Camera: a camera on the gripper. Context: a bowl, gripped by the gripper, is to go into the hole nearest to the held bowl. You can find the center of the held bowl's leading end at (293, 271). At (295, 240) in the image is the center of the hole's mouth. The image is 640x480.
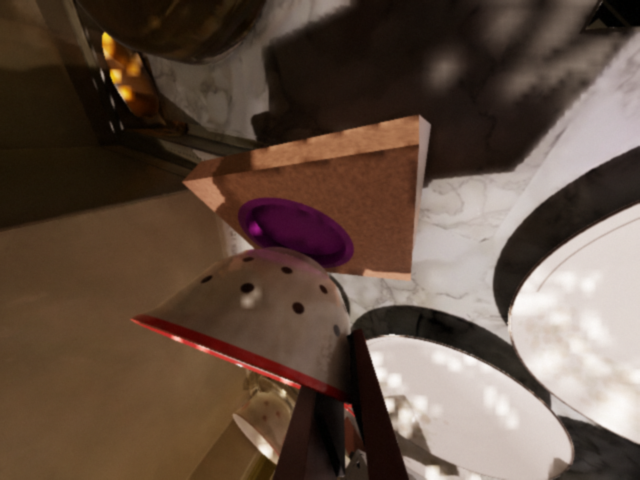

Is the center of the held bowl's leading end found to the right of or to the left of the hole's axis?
right
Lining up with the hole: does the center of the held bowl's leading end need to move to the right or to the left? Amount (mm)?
left, 6 mm
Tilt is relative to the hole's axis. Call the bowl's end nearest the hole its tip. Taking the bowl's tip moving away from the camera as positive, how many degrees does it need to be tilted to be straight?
-6.8°
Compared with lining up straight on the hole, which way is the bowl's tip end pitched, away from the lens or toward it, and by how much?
Away from the lens, 6.8°
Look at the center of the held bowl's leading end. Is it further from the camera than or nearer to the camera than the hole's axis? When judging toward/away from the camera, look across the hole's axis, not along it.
further
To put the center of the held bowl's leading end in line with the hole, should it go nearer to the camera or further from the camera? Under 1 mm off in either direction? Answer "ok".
nearer
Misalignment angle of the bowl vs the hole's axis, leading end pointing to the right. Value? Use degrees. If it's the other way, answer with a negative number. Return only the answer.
3.9
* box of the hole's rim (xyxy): [245, 204, 345, 265]
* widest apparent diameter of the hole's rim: 106 px
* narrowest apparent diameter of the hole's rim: 51 px
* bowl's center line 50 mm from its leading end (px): (259, 347)
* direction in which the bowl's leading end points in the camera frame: [0.29, -0.74, 0.61]
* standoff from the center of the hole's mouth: 21 mm
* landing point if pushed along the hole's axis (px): (302, 246)
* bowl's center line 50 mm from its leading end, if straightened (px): (264, 349)
